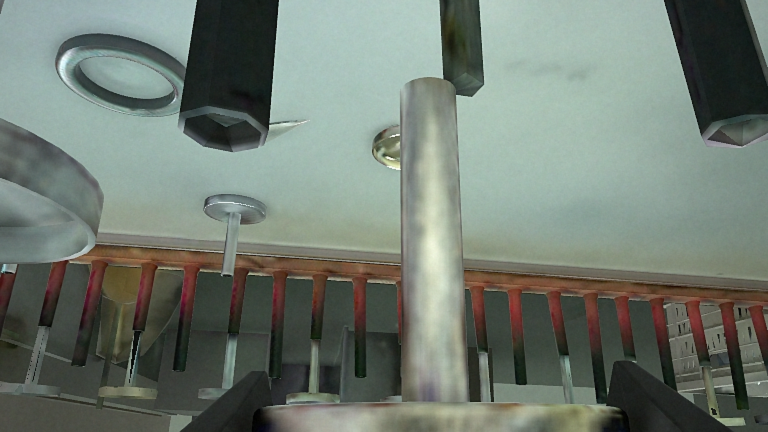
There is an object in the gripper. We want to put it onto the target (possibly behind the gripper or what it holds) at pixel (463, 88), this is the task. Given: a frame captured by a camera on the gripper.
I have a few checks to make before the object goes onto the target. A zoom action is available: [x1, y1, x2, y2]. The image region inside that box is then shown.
[320, 30, 490, 200]
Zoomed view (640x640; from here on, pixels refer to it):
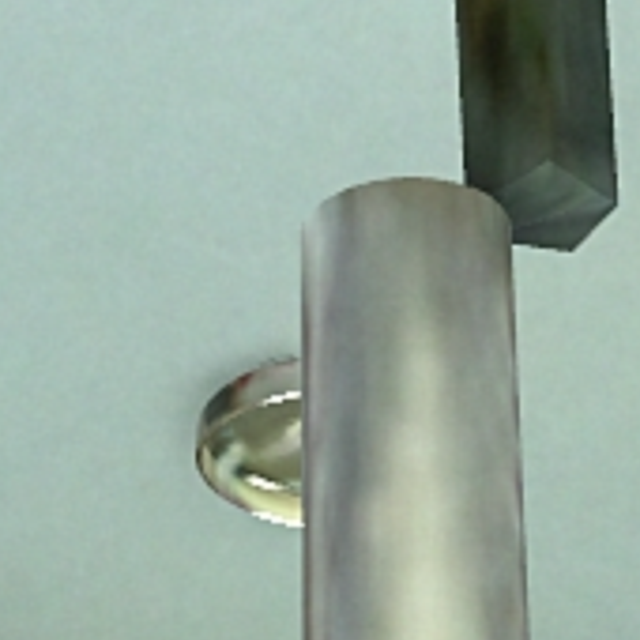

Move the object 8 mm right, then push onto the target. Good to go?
Yes. It's already straight, so go ahead.

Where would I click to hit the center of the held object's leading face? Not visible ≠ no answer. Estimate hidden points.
(405, 236)

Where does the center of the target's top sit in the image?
(541, 219)

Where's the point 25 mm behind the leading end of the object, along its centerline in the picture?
(415, 632)

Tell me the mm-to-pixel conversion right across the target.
17.3

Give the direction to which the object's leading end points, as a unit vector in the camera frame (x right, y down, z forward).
[0.00, -0.94, 0.34]

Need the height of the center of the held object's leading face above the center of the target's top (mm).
1 mm

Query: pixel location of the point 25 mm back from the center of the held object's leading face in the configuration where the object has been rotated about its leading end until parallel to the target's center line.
(403, 629)

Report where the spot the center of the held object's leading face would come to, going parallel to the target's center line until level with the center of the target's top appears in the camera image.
(405, 222)

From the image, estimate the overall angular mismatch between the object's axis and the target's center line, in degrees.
2 degrees
